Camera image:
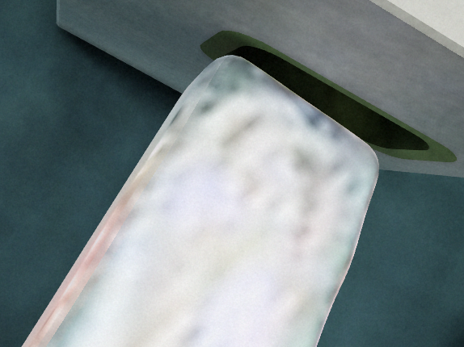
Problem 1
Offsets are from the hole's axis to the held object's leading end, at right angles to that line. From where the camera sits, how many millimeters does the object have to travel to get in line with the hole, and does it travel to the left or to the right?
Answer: 4 mm, to the right

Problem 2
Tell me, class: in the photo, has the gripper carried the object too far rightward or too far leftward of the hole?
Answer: It has carried it too far leftward.

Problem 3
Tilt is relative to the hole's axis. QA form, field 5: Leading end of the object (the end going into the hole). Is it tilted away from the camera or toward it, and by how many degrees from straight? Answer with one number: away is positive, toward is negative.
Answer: 20°

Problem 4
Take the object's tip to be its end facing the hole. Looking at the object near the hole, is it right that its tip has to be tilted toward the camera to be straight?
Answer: Yes
